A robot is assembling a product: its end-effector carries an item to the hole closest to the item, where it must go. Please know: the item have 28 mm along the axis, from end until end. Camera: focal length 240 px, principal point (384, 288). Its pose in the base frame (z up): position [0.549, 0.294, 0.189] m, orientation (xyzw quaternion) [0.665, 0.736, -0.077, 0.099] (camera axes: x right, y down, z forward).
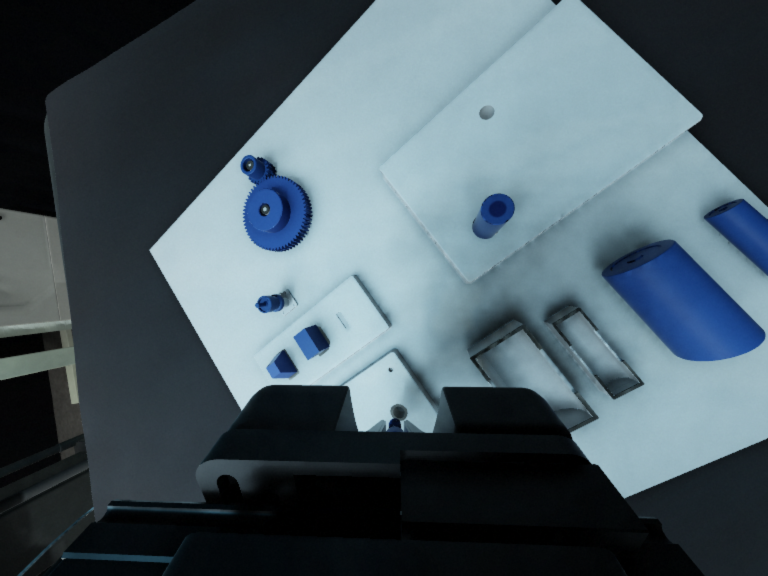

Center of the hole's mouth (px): (398, 412)
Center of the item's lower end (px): (394, 424)
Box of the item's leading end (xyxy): [388, 417, 401, 431]
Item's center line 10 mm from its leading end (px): (394, 430)
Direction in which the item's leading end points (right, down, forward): [0.05, 0.17, 0.98]
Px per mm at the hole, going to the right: 1.4
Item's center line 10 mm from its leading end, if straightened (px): (391, 433)
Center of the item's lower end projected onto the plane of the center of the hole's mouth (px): (399, 412)
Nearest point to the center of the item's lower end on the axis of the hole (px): (394, 423)
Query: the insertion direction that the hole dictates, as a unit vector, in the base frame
[0.00, 0.00, -1.00]
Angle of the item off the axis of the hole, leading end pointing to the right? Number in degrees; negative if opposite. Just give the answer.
-7
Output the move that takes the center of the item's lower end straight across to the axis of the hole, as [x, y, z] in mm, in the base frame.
[-0.3, -0.1, 0.0]
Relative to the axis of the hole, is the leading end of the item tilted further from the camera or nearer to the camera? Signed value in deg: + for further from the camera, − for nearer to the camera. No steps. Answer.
14
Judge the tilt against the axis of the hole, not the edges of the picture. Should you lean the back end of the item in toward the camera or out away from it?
away
